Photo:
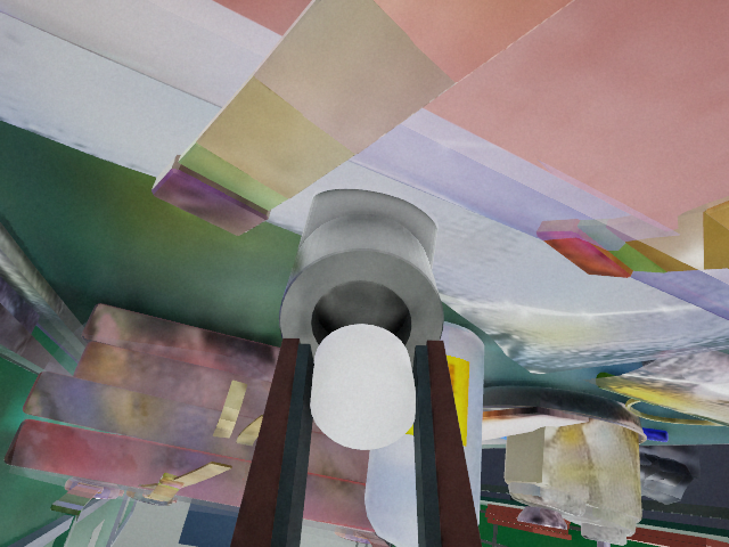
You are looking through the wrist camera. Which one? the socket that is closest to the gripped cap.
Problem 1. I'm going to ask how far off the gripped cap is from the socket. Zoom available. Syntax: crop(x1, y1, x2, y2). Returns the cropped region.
crop(230, 260, 480, 510)
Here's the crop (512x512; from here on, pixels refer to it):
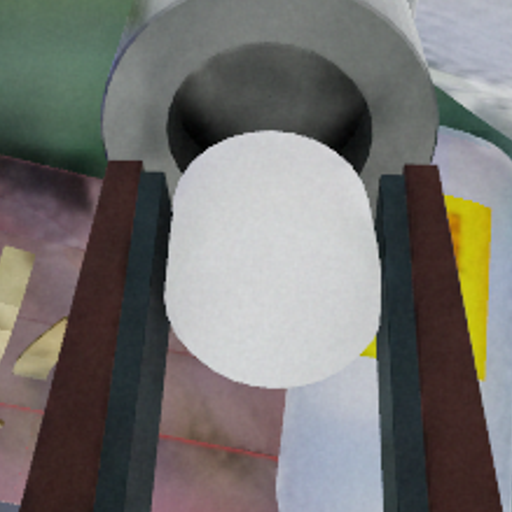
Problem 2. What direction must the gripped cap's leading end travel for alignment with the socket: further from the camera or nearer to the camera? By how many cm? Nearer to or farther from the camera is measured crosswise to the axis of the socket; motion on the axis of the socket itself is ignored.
nearer, 0.68 cm
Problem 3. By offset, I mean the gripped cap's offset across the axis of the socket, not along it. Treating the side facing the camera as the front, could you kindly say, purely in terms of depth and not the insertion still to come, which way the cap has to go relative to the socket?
Toward the front
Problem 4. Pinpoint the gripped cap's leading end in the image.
[270, 216]
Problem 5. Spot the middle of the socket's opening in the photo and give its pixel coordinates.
[269, 133]
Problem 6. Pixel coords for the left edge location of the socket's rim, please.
[165, 133]
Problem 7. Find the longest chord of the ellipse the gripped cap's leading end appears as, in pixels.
197 px
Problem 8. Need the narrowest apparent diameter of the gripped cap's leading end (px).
162 px
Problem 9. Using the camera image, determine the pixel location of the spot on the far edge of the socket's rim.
[269, 218]
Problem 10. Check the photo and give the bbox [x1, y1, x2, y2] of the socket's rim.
[167, 43, 371, 216]
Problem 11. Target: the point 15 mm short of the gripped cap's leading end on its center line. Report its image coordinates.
[268, 285]
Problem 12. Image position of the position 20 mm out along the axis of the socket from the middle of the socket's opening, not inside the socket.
[269, 215]
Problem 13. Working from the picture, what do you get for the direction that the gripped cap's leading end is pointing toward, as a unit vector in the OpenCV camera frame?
[0.02, -0.41, 0.91]
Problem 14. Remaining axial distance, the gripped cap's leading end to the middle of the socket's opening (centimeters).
1.12 cm
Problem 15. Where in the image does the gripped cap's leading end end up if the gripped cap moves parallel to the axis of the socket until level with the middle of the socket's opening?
[271, 172]
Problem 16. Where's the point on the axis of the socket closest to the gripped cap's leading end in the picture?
[269, 176]
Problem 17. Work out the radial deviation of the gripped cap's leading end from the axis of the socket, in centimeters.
0.68 cm
